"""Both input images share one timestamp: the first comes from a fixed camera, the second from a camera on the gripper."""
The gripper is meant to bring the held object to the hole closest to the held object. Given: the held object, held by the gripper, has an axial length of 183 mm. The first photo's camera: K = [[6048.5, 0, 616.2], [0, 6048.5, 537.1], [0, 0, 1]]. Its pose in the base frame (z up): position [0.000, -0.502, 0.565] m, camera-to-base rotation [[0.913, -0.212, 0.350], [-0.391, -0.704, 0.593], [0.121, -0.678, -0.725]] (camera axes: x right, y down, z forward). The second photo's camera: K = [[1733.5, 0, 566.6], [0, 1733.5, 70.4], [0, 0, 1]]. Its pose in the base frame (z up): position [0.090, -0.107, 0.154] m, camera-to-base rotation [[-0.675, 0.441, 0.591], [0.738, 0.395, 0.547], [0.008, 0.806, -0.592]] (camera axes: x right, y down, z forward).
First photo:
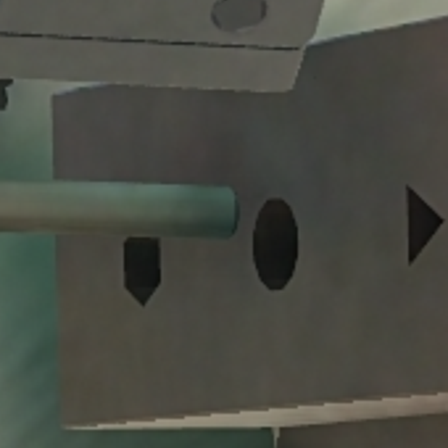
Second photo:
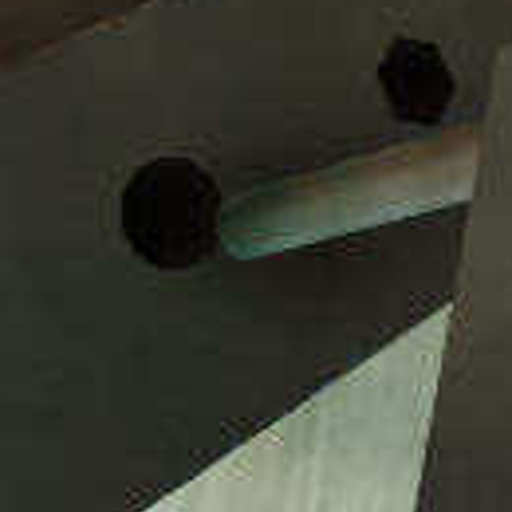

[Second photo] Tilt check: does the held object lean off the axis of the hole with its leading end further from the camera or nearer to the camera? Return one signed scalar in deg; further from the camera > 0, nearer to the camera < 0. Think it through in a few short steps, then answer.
Leading end at (236, 228)
30 mm back along its center line: (473, 161)
If it were straight, that would be at (419, 179)
The difference has a component of 63.0 px further from the camera
At about 9.24 px/mm, that's 63.0 / 9.24 = 6.8 mm
Its back end leans asin(6.8 / 30) = 13° that way, so its leading end points nearer to the camera
Answer: -13
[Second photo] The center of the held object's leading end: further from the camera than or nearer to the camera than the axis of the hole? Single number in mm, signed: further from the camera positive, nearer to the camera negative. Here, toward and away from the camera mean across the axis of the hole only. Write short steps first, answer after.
The second photo: leading end at (236, 228), hole at (173, 213)
The first photo: leading end at (233, 213), hole at (275, 244)
Let g be the gap along the axis, d the offset away from the second photo's camera, and s the offset downward in the second photo
s ≈ 3.1 mm
In the second photo it looks 5.2 mm out along the axis: 0.49 g + 0.87 d - 0.02 s = 5.2
In the first photo it looks 4.9 mm out along the axis: 0.87 g + 0.48 d - 0.07 s = 4.9
Solving: g = 3.7 mm, d = 4.0 mm
Answer: +4.0
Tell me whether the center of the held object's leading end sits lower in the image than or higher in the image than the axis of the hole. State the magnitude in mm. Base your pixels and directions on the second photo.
3.1 mm lower
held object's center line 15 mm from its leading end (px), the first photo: (110, 209)
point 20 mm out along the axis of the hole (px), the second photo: (283, 180)
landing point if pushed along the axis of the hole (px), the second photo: (216, 233)
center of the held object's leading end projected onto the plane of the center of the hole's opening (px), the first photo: (261, 213)
